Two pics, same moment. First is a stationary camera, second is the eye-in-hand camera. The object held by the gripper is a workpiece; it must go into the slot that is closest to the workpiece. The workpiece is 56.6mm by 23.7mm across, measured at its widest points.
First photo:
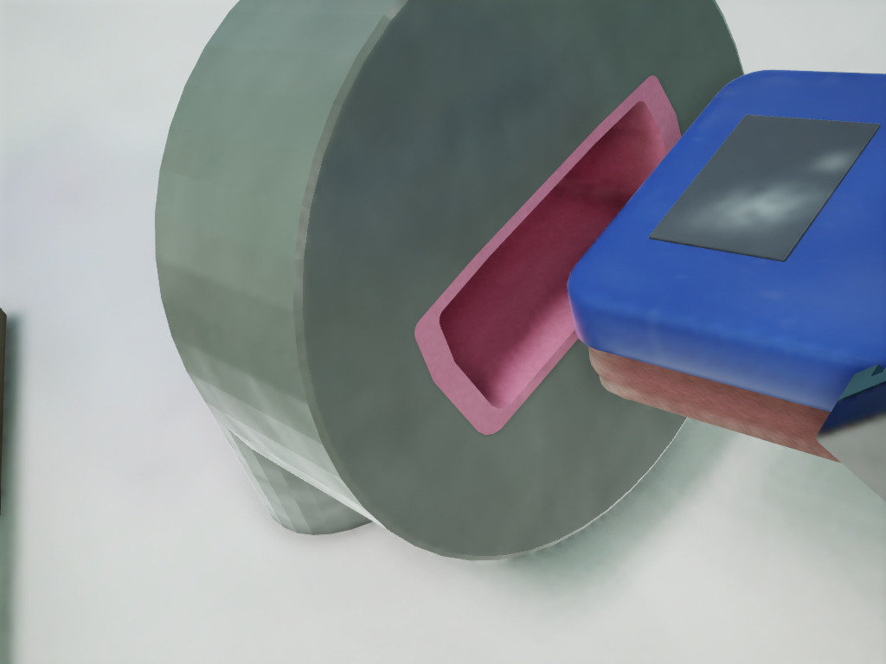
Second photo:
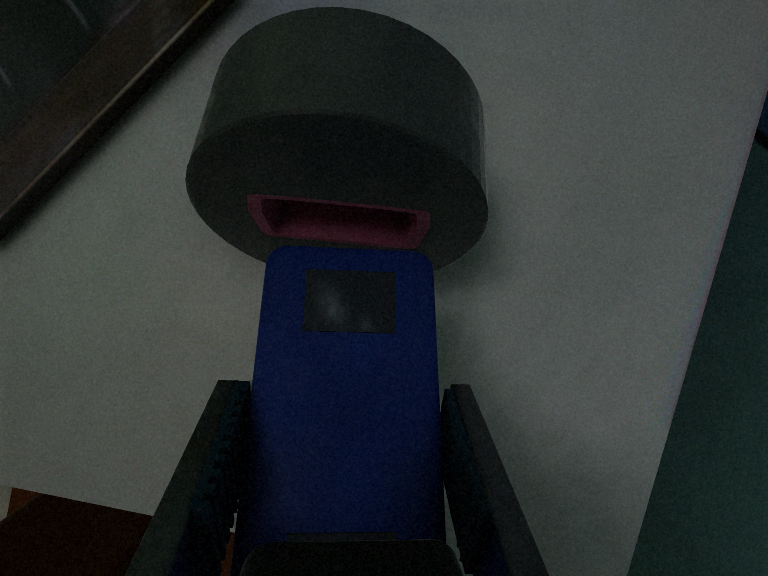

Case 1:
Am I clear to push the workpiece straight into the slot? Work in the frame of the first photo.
Not yet. Swing the workpiece's rear end 4° to the near side, pivoting on its leading end. Move the workpiece 7.5 mm toward the bottom of the picture. Then slide it straight in.
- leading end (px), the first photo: (661, 226)
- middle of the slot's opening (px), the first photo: (570, 254)
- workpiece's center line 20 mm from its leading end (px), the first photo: (779, 245)
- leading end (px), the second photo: (351, 258)
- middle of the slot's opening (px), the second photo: (339, 223)
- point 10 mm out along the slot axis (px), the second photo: (337, 246)
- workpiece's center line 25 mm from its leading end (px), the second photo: (348, 326)
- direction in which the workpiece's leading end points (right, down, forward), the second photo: [0.00, -0.93, 0.37]
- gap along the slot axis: 16.7 mm
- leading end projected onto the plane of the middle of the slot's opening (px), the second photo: (355, 218)
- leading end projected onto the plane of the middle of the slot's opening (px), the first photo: (581, 210)
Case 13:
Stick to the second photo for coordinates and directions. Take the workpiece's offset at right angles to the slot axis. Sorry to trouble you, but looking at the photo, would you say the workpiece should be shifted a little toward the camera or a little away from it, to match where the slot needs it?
away
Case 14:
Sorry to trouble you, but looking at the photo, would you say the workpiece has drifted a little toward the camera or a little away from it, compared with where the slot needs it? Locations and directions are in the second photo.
toward
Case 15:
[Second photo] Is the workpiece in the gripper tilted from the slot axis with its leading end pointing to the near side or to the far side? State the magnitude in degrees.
1° to the near side
